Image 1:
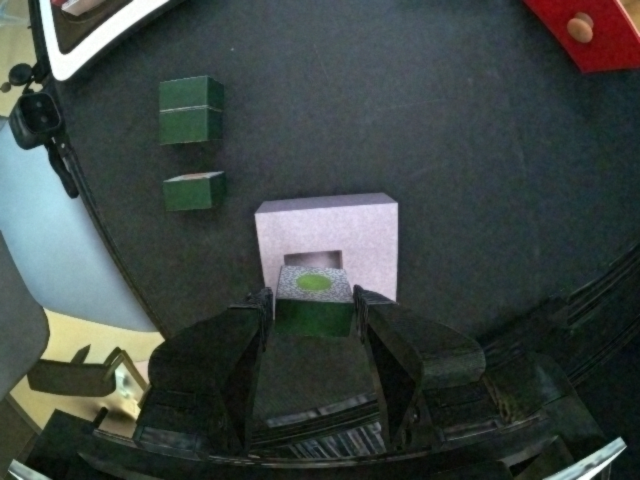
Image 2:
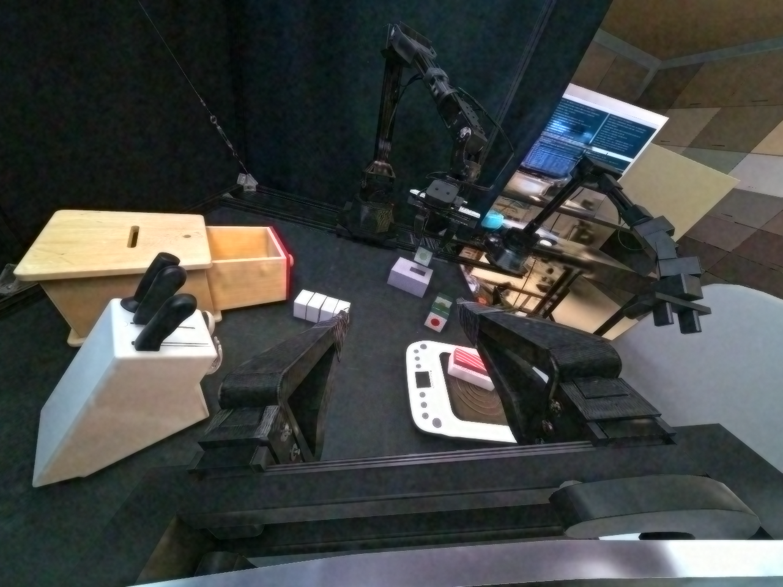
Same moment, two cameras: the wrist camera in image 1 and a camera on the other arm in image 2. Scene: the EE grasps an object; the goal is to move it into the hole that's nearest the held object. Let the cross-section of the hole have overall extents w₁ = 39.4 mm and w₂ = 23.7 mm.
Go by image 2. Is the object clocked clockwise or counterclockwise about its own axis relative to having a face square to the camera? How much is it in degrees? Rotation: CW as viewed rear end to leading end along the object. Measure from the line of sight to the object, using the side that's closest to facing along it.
Hard to tell from this view: probably between 30° clockwise and 1° counterclockwise. A closer look or another angle would help.
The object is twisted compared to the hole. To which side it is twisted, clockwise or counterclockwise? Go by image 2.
Clockwise
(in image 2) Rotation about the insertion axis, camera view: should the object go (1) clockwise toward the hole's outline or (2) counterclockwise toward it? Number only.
2
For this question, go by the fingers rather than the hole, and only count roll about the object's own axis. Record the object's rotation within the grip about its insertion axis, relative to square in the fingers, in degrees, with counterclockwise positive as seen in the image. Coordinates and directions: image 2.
-4°
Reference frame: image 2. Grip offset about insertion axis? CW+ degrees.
+4°
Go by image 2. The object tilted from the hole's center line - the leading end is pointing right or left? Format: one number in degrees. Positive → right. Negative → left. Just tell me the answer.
0
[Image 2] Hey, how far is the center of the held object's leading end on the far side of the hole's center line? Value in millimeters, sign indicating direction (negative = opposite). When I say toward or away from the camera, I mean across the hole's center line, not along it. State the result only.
-4
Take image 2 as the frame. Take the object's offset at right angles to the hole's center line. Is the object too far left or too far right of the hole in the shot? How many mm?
Right, 1 mm
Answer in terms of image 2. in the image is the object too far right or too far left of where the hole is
too far right
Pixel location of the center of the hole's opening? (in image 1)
(314,268)
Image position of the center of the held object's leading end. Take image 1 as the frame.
(311,282)
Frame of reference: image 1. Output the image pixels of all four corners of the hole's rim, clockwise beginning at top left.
(283,254), (341,249), (343,281), (287,285)
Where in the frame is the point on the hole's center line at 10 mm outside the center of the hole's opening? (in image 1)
(314,274)
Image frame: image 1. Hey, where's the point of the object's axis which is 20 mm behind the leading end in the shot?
(312,300)
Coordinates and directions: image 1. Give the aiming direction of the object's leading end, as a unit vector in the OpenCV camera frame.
[-0.04, -0.34, 0.94]
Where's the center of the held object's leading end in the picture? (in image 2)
(421,262)
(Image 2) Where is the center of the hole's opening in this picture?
(417,271)
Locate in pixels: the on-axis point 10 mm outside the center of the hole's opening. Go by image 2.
(418,268)
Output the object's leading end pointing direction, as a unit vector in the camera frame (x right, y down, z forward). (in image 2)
[-0.28, 0.79, 0.55]
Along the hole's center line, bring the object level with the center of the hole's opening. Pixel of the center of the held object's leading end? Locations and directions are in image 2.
(417,272)
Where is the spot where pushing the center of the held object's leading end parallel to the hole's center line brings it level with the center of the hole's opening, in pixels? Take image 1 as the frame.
(311,263)
